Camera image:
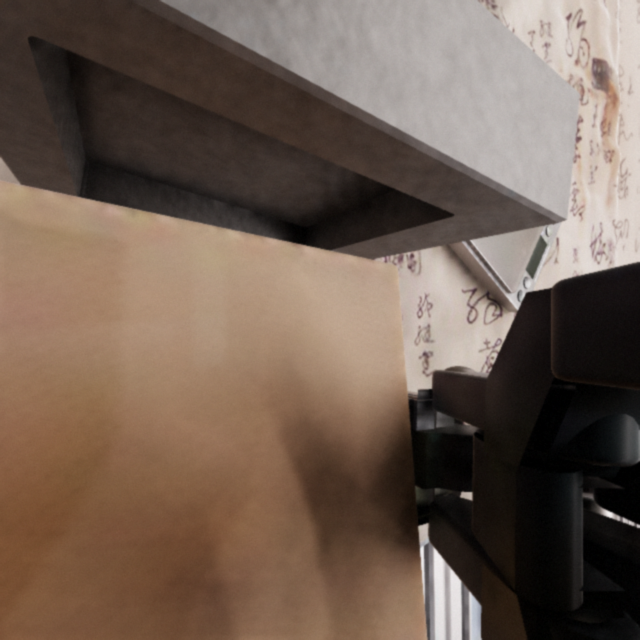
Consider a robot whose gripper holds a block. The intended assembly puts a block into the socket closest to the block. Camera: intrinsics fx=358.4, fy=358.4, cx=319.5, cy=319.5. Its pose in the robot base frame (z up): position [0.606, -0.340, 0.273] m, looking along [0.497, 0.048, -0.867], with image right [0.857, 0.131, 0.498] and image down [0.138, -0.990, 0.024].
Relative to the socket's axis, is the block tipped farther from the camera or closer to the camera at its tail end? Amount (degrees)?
closer, 11°
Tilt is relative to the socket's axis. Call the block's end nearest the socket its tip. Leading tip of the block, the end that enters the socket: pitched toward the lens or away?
Away
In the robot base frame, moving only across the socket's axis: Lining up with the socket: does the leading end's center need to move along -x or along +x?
+x
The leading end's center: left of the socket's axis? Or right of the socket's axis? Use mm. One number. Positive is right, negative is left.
-8.4
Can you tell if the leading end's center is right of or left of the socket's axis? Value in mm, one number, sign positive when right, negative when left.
-8.4
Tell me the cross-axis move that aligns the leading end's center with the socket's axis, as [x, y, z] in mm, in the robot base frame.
[8.3, 0.0, 1.3]
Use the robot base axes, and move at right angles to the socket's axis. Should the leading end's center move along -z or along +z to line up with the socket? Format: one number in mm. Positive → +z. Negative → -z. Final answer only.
+1.3
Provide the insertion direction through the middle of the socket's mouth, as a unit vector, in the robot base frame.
[0.00, 1.00, 0.00]
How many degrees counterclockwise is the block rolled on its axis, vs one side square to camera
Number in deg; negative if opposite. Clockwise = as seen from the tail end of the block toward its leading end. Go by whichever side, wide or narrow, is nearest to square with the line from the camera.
-11
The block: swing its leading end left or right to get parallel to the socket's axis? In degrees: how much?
right, 6°
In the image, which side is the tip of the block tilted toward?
Left
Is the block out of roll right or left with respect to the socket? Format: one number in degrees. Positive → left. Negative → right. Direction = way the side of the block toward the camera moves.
-1
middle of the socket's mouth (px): [240, 207]
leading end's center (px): [184, 286]
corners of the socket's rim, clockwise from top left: [25, 32], [457, 215], [302, 258], [79, 201]
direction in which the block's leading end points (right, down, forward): [-0.03, -0.98, 0.20]
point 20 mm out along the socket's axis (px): [226, 301]
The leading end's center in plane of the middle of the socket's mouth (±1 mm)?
no
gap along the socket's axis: 18.4 mm
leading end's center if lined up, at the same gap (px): [227, 293]
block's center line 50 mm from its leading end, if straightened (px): [146, 542]
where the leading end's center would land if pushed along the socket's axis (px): [198, 196]
